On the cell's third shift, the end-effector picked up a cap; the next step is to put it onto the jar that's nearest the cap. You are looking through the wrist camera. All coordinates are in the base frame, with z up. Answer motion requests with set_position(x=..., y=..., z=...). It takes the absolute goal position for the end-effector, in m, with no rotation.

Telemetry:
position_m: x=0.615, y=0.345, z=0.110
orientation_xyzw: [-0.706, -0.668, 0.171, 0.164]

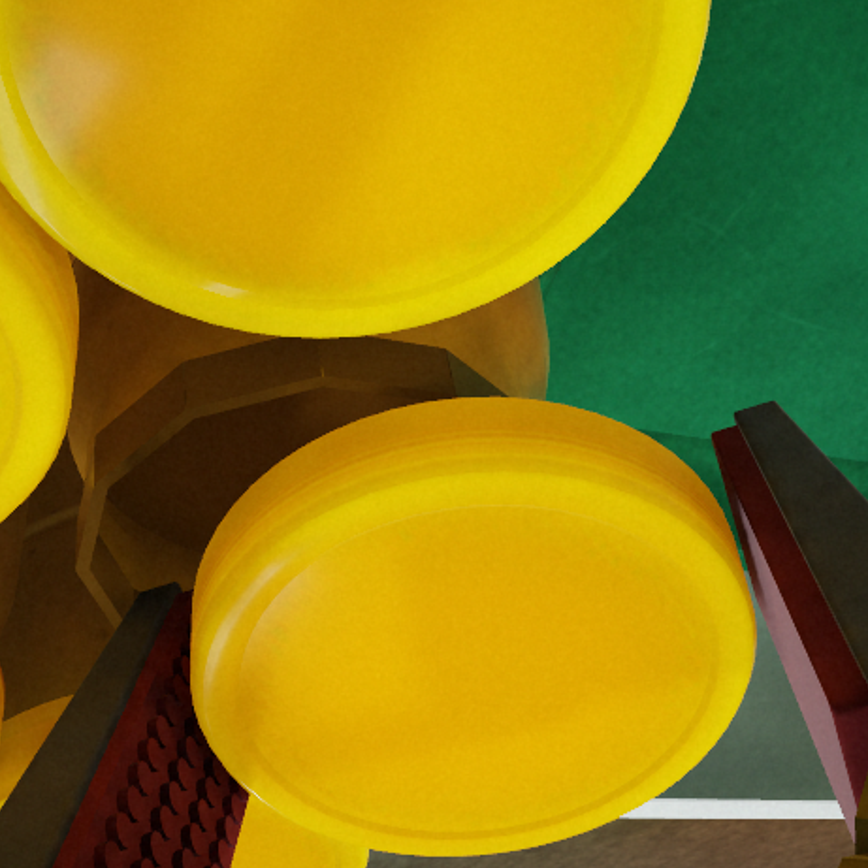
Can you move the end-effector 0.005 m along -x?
set_position(x=0.610, y=0.345, z=0.110)
